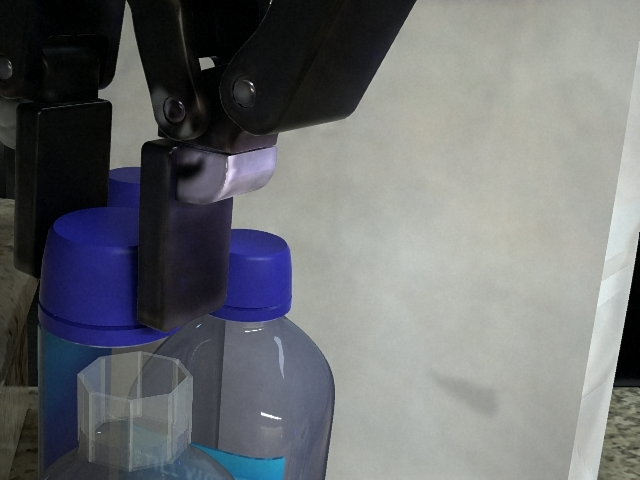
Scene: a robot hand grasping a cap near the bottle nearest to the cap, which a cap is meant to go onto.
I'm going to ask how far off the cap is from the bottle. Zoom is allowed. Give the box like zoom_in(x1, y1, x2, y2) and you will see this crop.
zoom_in(0, 120, 360, 480)
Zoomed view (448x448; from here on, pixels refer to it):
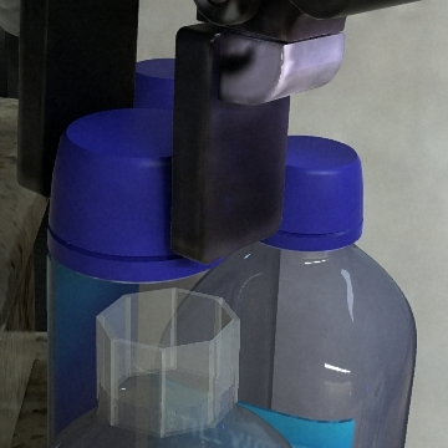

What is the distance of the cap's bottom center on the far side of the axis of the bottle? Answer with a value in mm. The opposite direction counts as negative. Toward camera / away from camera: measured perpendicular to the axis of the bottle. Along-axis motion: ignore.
-5.7

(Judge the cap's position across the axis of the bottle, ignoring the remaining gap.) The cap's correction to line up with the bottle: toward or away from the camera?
Away

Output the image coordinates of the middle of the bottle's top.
[168, 317]

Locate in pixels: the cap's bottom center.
[141, 246]

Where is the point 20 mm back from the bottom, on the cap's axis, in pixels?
[142, 139]

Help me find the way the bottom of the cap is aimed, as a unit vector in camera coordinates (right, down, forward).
[-0.08, 0.94, 0.34]

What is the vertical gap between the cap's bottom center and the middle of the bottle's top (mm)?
16.8 mm

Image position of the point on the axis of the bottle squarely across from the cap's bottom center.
[170, 234]

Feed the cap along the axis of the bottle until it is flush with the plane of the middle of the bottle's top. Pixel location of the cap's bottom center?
[140, 332]
